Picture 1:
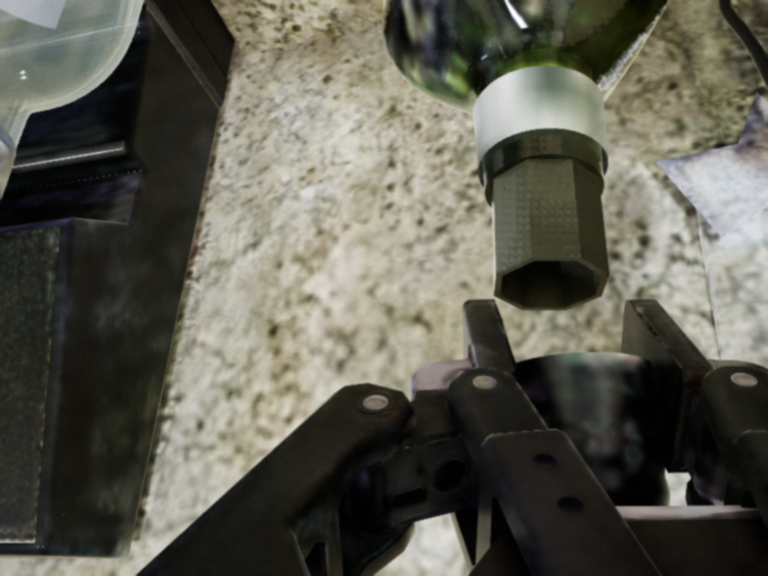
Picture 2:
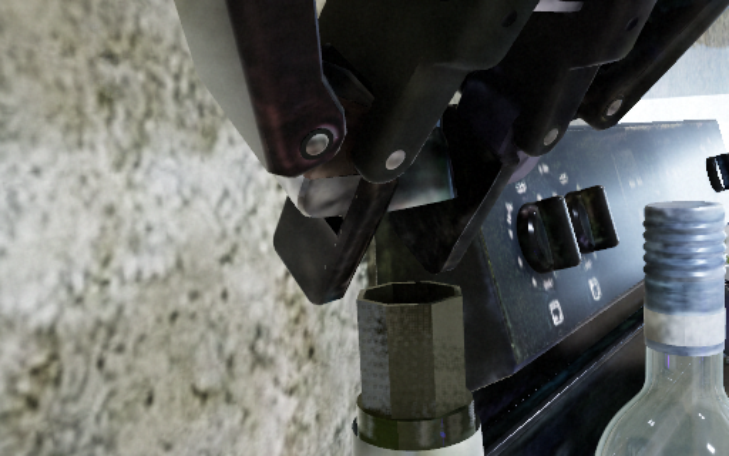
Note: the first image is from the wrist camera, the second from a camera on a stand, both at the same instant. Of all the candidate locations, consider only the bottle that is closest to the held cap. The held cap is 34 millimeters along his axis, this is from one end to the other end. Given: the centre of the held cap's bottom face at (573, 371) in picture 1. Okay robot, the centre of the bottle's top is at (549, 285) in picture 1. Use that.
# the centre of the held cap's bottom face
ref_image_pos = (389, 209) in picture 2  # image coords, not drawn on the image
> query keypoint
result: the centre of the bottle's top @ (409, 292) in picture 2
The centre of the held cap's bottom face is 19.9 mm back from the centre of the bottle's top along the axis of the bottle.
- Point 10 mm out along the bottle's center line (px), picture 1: (552, 326)
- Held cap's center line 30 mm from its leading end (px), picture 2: (365, 77)
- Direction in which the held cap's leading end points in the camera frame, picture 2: [0.19, 0.98, 0.05]
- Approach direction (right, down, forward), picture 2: [0.06, 0.99, 0.13]
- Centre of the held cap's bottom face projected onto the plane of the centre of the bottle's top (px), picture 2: (394, 295)
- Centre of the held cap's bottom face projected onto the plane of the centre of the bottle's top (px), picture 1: (567, 287)
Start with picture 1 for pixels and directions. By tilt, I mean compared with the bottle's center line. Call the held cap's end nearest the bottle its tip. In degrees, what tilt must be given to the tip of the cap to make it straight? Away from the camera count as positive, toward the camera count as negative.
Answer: +9°
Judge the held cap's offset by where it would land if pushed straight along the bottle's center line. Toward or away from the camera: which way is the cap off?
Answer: Away from the camera
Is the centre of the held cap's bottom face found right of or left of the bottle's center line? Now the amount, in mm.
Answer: Right, 4 mm
